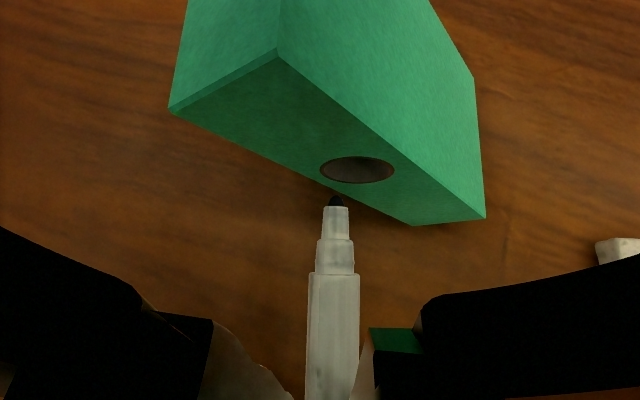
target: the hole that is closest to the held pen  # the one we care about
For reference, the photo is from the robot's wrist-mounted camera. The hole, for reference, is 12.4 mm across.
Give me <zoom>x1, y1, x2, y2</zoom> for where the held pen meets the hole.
<zoom>220, 140, 480, 400</zoom>
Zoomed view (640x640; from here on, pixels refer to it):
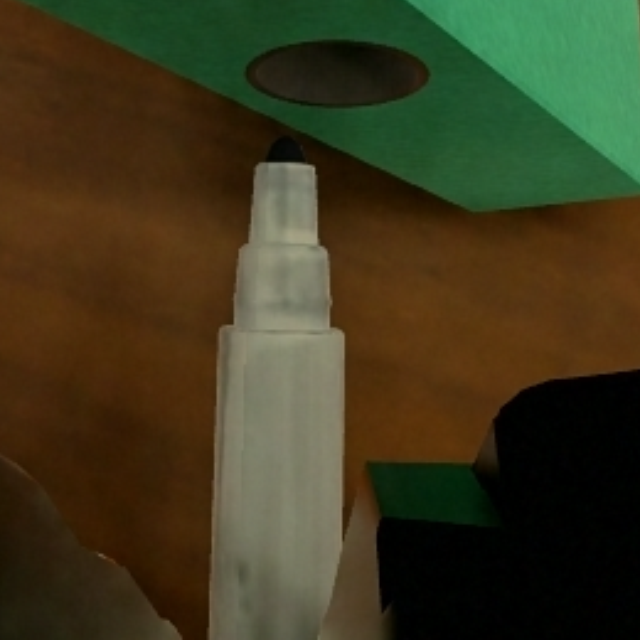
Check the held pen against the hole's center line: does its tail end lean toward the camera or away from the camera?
away
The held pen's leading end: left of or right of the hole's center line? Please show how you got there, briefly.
Leading end at [286, 136], hole at [336, 77]
Gap along the axis ≈ 3.9 mm
Pushed straight in, it lands at [287, 91]
Its miss has a component of 48.1 px left
Scale that way ≈ 12.66 px/mm
Offset = 48.1 / 12.66 = 3.8 mm
So: left
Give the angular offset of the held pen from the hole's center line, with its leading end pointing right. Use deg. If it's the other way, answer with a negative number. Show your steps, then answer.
Leading end at [286, 136]
30 mm back along its center line: [276, 532]
If it were straight, that would be at [271, 545]
The difference has a component of 3.4 px right
At about 13.82 px/mm, that's 3.4 / 13.82 = 0.2 mm
Its tail end leans asin(0.2 / 30) = 0° that way
So: 0
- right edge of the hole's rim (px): [417, 78]
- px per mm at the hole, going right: 13.0
